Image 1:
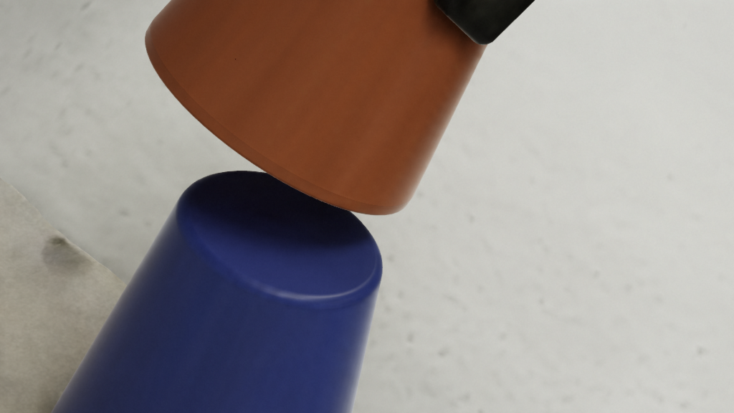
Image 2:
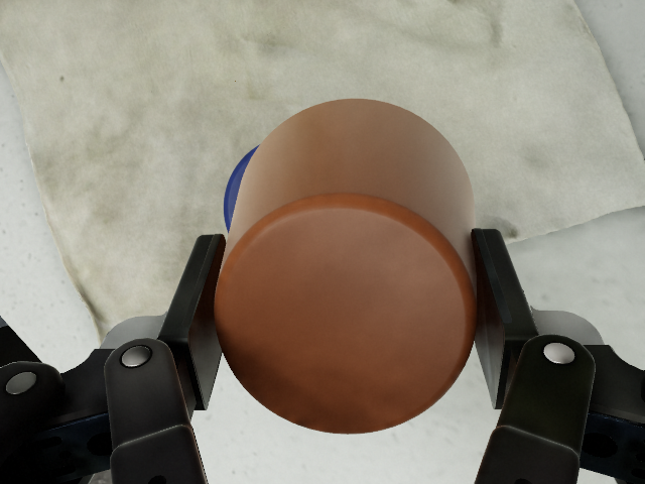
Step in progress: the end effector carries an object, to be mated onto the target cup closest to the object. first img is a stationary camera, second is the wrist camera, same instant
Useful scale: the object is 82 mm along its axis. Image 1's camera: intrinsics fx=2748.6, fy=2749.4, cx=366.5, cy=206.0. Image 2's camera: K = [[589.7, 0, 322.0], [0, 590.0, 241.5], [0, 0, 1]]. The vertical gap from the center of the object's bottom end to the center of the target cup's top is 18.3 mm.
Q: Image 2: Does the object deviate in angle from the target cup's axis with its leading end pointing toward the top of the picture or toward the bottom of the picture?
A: Up
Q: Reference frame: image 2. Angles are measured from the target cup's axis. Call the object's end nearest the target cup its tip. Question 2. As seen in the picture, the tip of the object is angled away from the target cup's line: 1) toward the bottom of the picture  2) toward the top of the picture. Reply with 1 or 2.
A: 2
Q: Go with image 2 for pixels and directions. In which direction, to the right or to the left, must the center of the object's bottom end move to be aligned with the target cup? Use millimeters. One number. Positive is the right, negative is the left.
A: -22.6
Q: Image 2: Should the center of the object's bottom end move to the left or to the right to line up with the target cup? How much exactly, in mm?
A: 22.6 mm left
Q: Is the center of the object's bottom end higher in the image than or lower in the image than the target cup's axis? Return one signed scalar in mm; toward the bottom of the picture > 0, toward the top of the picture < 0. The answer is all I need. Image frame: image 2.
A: 4.7
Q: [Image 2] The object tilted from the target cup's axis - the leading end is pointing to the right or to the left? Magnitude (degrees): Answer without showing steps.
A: 0°
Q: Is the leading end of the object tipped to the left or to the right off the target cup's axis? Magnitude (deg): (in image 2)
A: 0°
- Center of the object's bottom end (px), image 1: [277, 116]
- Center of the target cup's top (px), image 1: [282, 231]
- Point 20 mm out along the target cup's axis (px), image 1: [308, 167]
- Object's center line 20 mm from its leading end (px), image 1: [321, 53]
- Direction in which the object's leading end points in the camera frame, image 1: [-0.55, 0.77, 0.33]
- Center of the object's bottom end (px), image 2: [354, 218]
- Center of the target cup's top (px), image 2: [293, 206]
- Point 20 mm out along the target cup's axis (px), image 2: [286, 203]
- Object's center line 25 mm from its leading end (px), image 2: [351, 240]
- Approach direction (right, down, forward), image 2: [0.08, -0.01, 1.00]
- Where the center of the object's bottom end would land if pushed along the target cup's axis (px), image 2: [355, 219]
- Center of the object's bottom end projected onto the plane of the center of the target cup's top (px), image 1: [255, 175]
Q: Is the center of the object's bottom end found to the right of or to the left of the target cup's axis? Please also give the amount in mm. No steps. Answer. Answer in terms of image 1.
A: 11.4 mm left
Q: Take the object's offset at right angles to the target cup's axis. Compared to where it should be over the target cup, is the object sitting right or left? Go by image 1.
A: left
